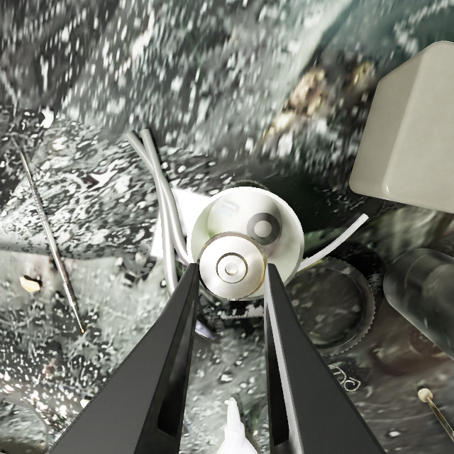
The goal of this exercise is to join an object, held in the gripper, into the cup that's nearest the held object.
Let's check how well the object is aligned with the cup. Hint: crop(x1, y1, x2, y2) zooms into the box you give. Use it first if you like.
crop(110, 120, 370, 380)
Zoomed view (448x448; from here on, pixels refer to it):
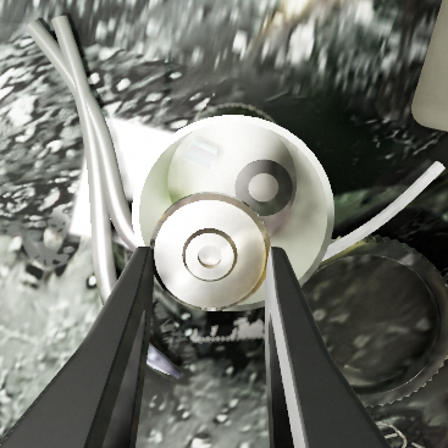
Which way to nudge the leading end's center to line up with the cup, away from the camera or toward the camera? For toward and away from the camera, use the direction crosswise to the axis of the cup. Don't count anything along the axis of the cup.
toward
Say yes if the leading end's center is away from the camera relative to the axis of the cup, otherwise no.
yes
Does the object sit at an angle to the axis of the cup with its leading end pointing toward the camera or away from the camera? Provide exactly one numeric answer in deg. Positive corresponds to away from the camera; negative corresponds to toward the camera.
2
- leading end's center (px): (210, 248)
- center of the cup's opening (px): (232, 216)
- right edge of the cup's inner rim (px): (327, 223)
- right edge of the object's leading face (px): (269, 253)
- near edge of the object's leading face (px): (214, 190)
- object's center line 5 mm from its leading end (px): (209, 254)
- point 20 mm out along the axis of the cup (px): (232, 236)
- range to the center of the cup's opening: 14.9 cm
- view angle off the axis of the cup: 15°
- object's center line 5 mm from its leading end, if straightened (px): (209, 255)
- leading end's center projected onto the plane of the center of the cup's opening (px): (213, 229)
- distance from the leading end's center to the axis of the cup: 0.7 cm
